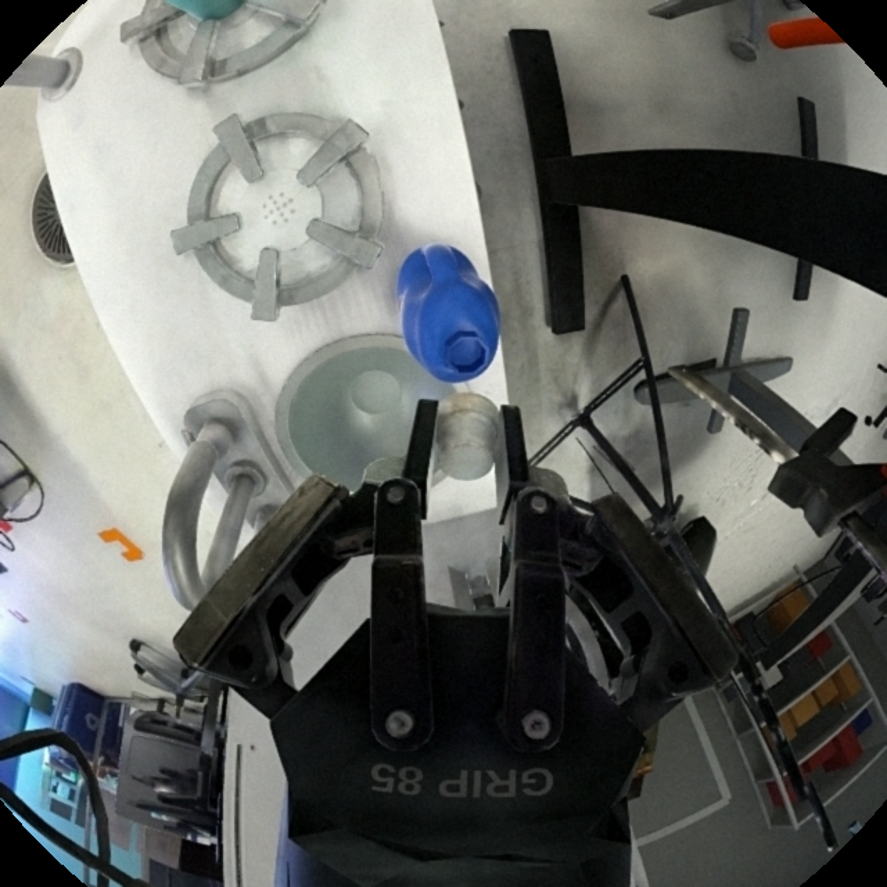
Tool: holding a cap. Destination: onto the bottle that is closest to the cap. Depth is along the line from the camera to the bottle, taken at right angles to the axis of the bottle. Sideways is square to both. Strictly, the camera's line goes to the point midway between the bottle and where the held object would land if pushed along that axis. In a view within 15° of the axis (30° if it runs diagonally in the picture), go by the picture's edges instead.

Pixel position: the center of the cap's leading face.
[467, 417]
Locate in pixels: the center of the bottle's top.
[468, 356]
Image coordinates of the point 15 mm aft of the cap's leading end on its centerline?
[466, 445]
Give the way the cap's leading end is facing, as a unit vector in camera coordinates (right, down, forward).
[0.07, -0.70, 0.71]
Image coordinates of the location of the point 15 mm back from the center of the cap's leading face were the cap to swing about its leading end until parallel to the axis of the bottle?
[475, 440]
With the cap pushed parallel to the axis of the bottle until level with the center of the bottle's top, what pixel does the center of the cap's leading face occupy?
[452, 378]
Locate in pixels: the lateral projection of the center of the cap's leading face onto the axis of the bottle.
[485, 392]
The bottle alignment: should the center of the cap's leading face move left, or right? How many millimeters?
10.2 mm right
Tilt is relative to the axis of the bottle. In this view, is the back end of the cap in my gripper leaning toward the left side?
Yes
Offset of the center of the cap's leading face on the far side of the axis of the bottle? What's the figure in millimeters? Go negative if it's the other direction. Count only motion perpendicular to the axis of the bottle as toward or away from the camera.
+7.1
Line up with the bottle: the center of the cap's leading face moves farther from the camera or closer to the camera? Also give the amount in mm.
7.1 mm closer
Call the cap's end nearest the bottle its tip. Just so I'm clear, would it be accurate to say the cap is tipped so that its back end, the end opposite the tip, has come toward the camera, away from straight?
No
